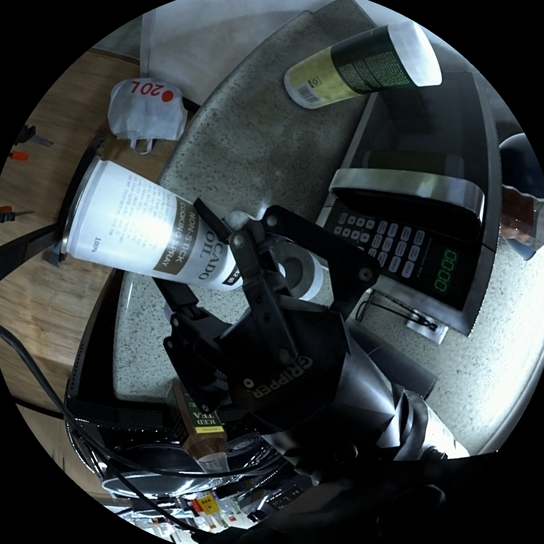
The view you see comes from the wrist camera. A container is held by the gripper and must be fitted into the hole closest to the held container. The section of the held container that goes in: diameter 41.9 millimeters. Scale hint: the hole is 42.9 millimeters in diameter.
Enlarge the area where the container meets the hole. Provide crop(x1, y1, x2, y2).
crop(160, 160, 340, 340)
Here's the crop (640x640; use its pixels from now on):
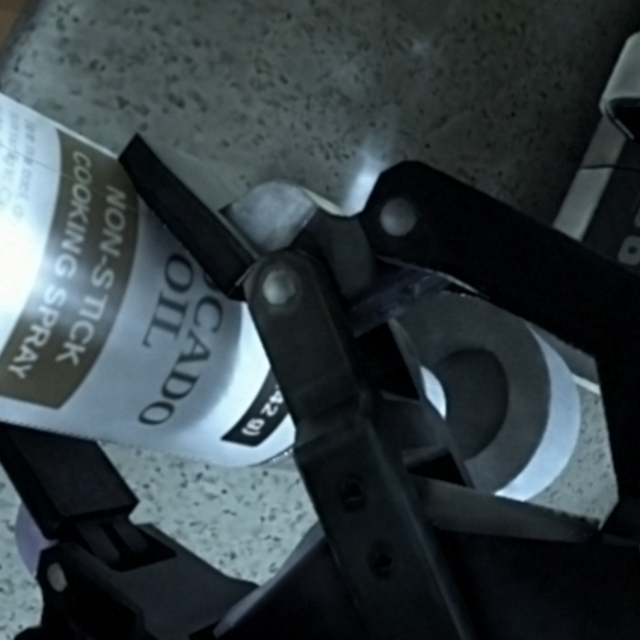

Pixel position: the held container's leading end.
(403,412)

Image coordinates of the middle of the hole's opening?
(444,397)

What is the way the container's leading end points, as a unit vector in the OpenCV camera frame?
[0.51, 0.20, 0.84]

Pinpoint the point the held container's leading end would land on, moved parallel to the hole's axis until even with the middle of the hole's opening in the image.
(409,413)

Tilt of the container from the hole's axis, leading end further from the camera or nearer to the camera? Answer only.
Nearer

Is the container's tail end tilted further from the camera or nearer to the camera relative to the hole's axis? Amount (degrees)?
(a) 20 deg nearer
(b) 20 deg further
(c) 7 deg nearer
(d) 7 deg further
d

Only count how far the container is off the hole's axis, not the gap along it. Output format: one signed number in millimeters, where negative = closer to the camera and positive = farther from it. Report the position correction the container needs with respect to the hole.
-9.8

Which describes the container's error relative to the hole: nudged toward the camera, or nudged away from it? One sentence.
It's nudged away from the camera.

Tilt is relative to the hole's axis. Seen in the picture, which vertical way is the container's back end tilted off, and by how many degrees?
Up, 2°

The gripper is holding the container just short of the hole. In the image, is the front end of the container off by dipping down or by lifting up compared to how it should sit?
down
